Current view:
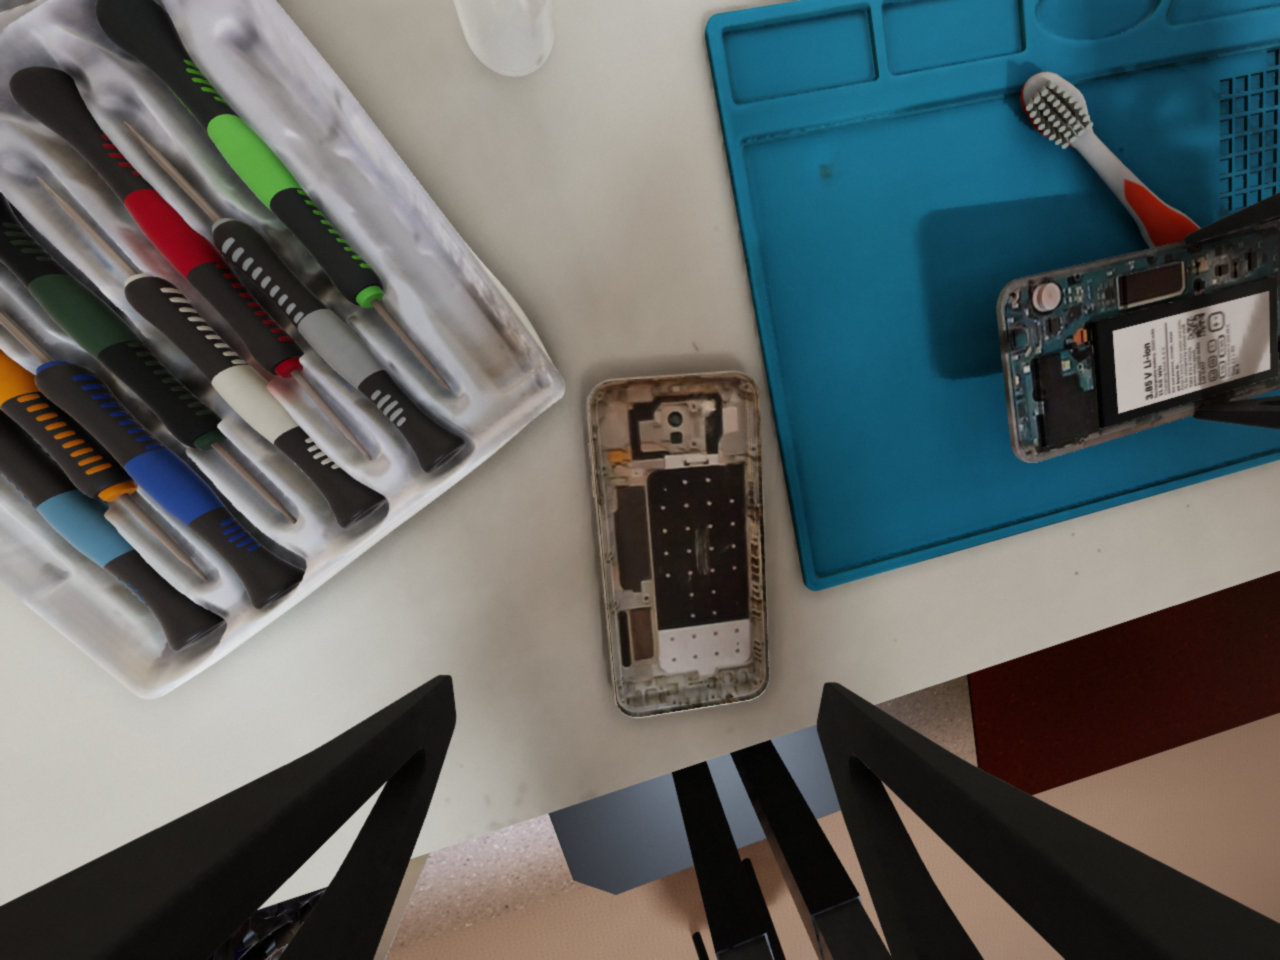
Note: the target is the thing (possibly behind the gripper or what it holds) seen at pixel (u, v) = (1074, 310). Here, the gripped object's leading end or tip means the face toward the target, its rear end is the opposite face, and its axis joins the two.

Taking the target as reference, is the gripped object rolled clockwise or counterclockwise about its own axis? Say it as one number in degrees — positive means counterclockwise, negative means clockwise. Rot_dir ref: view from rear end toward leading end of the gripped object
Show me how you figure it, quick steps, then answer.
Across its leading end, its midline runs from (1147, 249) to (1157, 424)
Matched to the target, that would run from (1148, 249) to (1156, 424)
So it's rolled about 1° counterclockwise
=> +1
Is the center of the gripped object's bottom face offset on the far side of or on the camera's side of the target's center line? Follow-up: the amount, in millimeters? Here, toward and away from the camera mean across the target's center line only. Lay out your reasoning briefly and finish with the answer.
Leading end at (1152, 339), target at (1074, 310)
Gap along the axis ≈ 24.6 mm
Pushed straight on, it lands at (1082, 349)
Its miss has a component of 7.4 px away from the camera
Scale that way ≈ 1.97 px/mm
Offset = 7.4 / 1.97 = 3.8 mm
=> far side, 3.8 mm
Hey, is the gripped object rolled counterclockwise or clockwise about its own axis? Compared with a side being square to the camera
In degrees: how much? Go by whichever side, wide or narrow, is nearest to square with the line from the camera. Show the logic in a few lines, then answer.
Across its leading end, its midline runs from (1147, 249) to (1157, 424)
Square to the camera, that would run from (1153, 248) to (1152, 425)
So it's rolled about 5° counterclockwise
=> counterclockwise, 5 deg
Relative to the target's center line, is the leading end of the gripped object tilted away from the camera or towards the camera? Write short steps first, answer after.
If it were straight, the gripped object would be seen about 57° from end-on
It's seen about 60° from end-on
Its rear end leans 60 - 57 = 3° away from the camera, so its leading end points towards the camera
=> towards
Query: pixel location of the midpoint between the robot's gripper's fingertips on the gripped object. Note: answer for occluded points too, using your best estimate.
(1194, 328)
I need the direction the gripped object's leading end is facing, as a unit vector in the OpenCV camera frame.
[-0.18, -0.11, 0.98]
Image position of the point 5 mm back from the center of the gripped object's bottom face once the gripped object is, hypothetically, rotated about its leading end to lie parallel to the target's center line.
(1169, 337)
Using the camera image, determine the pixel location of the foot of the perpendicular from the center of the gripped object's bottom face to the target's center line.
(1145, 294)
